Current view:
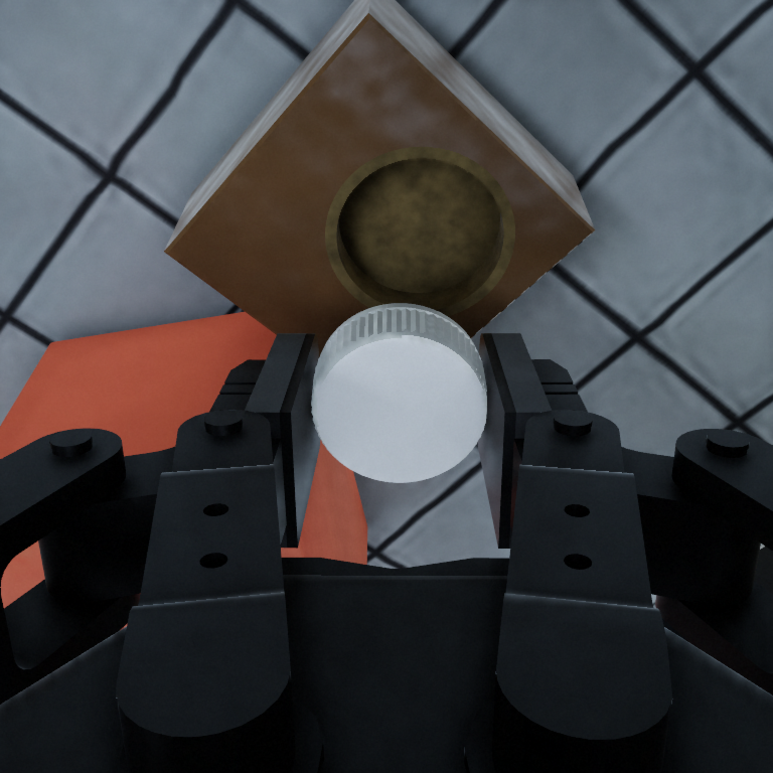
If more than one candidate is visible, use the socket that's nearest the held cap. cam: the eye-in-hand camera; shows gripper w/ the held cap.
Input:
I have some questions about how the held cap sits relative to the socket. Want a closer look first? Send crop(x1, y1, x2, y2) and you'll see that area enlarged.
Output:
crop(210, 60, 630, 480)
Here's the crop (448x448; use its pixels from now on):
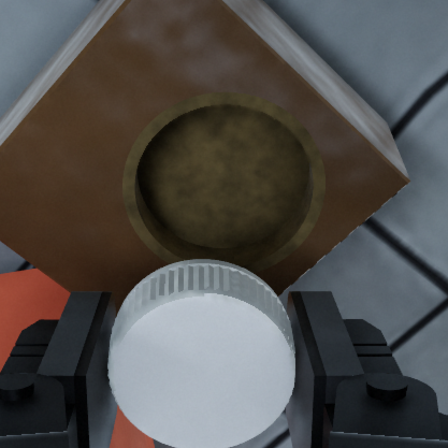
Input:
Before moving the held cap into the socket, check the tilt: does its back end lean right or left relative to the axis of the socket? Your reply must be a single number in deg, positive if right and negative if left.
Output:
0
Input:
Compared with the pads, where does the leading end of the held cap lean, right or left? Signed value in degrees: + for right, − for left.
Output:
0
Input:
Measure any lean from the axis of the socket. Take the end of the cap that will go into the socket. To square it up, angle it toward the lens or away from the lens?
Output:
Toward the lens
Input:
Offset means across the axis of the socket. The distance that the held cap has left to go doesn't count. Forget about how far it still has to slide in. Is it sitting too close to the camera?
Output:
No
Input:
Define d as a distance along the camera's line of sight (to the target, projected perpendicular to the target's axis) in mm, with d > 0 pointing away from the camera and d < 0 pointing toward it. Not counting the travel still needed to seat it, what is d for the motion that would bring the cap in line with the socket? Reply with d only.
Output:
-16.6
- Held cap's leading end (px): (202, 339)
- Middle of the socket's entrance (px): (223, 190)
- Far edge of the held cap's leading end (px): (203, 414)
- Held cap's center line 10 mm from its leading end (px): (202, 369)
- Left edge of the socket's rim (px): (134, 192)
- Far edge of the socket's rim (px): (224, 267)
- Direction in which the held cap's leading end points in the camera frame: [0.01, -0.48, 0.88]
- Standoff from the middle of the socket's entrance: 21.1 mm
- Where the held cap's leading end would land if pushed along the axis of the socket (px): (202, 273)
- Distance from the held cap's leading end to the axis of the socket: 17.1 mm
